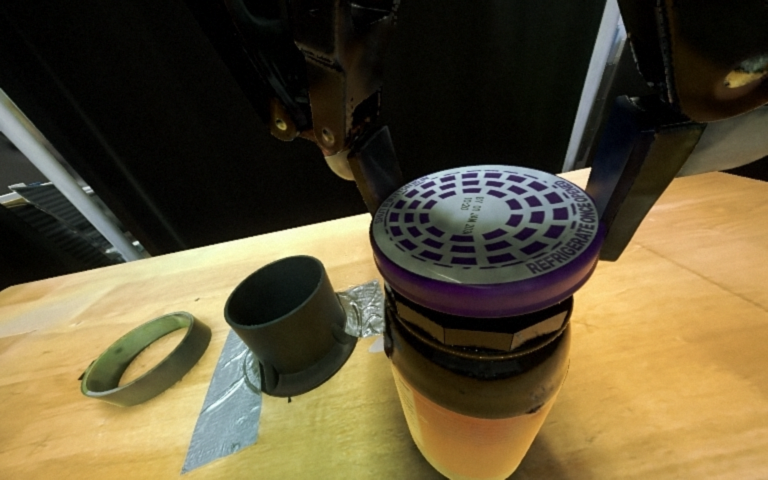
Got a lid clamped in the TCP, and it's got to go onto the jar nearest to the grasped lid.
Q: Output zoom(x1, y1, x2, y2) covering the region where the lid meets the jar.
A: zoom(260, 80, 620, 440)
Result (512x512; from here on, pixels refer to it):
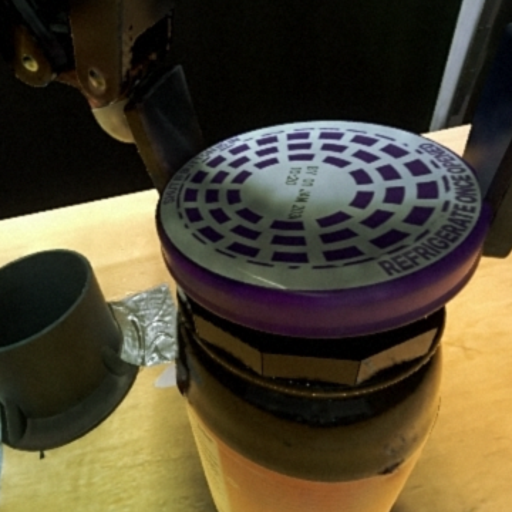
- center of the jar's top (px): [295, 247]
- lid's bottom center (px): [295, 214]
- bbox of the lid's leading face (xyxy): [161, 148, 481, 340]
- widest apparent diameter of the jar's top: 281 px
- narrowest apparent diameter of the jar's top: 168 px
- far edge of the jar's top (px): [297, 187]
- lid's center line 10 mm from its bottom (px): [294, 179]
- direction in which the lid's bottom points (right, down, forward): [0.23, 0.76, 0.60]
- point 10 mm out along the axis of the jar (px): [296, 213]
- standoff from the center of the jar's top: 6.7 mm
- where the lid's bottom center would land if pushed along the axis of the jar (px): [294, 237]
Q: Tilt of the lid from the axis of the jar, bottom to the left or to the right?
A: right
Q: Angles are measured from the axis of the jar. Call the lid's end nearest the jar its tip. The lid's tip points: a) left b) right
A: b
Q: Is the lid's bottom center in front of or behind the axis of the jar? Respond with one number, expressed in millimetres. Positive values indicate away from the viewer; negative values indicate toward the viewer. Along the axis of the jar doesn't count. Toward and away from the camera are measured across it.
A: 4.4
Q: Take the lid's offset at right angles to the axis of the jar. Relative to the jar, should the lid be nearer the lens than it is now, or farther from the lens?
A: Nearer
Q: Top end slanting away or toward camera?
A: toward
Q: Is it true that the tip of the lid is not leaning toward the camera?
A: Yes
